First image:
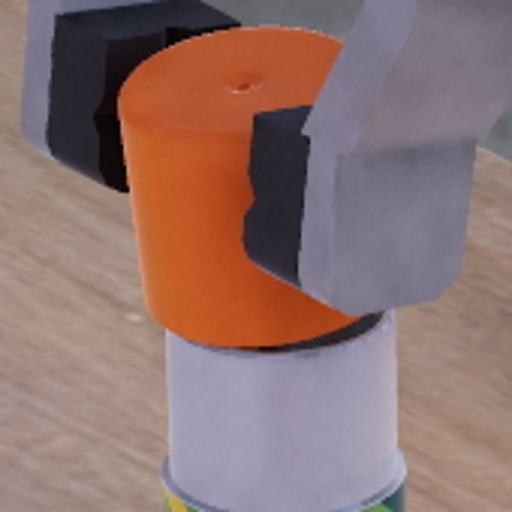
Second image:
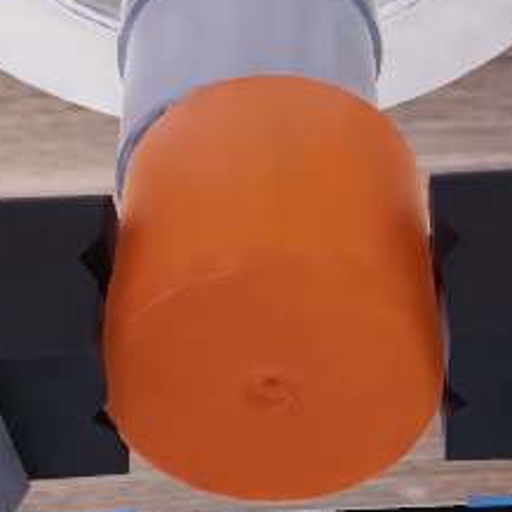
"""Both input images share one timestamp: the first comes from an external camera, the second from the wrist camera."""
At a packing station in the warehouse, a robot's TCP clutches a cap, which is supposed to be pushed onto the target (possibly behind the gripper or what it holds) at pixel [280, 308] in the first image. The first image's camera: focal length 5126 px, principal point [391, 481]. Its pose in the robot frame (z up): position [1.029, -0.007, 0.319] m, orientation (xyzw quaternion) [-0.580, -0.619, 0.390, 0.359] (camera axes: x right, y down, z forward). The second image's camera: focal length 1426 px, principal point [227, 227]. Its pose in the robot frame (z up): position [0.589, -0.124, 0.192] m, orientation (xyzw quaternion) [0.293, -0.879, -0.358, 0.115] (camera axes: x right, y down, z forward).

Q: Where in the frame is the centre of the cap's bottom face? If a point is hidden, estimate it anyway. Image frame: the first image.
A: [269, 284]

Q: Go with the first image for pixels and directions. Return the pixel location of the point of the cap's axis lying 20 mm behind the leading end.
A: [247, 117]

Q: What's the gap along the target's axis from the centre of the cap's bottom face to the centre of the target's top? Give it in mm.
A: 2.1 mm

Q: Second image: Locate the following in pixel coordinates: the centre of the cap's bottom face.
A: [272, 202]

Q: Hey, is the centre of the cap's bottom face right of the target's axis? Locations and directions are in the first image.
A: No

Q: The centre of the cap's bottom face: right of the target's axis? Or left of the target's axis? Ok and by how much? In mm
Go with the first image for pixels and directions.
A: Left, 1.1 mm

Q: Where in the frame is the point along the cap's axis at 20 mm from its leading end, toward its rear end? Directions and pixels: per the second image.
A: [270, 353]

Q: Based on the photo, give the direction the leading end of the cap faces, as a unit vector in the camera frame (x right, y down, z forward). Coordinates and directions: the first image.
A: [0.10, 0.85, 0.52]

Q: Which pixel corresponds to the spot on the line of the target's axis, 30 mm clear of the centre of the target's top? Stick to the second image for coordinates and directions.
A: [252, 458]

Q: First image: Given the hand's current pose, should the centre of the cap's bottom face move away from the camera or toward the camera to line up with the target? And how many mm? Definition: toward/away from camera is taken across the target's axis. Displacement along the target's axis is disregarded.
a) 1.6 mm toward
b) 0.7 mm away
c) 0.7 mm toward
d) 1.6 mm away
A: a

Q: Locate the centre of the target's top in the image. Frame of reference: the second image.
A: [250, 187]

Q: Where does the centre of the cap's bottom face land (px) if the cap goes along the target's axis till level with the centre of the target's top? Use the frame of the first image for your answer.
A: [269, 302]

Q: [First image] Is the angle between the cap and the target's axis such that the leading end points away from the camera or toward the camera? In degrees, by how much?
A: Away, 5°

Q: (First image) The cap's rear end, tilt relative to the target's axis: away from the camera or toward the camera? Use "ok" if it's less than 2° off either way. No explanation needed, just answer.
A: Toward

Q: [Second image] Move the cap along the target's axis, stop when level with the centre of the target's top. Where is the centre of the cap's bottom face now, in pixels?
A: [272, 186]

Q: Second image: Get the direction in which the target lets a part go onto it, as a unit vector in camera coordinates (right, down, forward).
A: [0.01, -0.70, 0.72]

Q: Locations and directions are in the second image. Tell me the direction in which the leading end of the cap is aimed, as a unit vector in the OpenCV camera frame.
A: [0.03, -0.60, 0.80]

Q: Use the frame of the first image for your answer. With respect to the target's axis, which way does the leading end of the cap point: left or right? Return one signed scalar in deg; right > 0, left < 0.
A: 5

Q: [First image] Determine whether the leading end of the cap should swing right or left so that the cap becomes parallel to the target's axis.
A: Left
